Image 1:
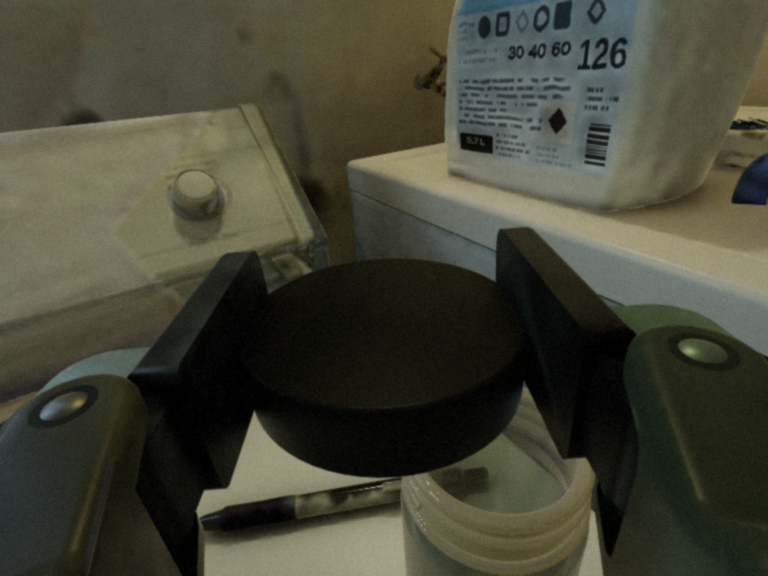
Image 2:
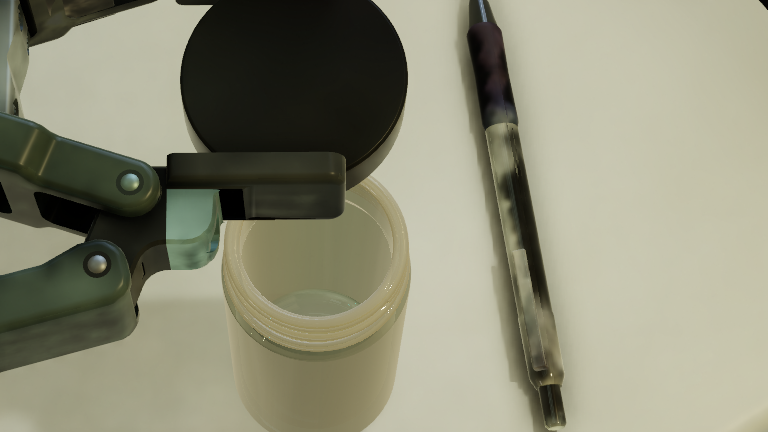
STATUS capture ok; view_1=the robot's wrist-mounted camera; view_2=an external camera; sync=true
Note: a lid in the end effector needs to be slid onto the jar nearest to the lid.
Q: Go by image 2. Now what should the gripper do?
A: Move the lid 5.0 mm right and 24.2 mm to the near side. Then slide it straight on.
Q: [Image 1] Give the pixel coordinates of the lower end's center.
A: [385, 368]
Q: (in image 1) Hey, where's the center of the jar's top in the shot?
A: [494, 438]
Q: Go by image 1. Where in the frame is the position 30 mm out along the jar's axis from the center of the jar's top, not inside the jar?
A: [502, 334]
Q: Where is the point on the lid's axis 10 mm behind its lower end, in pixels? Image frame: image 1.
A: [382, 326]
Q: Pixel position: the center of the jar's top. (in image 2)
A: [316, 241]
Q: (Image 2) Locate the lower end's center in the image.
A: [294, 99]
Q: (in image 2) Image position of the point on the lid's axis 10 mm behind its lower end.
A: [294, 80]
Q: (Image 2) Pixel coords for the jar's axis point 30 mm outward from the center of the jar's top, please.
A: [317, 193]
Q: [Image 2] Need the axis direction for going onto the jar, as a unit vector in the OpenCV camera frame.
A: [-0.04, 0.37, 0.93]
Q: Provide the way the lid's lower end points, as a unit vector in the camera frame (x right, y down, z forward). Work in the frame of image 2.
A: [-0.04, 0.35, 0.93]
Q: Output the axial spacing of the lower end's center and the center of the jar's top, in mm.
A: 27.4 mm
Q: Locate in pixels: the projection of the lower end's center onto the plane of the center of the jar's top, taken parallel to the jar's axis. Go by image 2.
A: [295, 147]
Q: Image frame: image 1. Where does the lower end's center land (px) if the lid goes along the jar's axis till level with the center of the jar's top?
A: [394, 463]
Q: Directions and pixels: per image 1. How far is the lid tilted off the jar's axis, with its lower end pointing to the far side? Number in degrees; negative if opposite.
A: 0
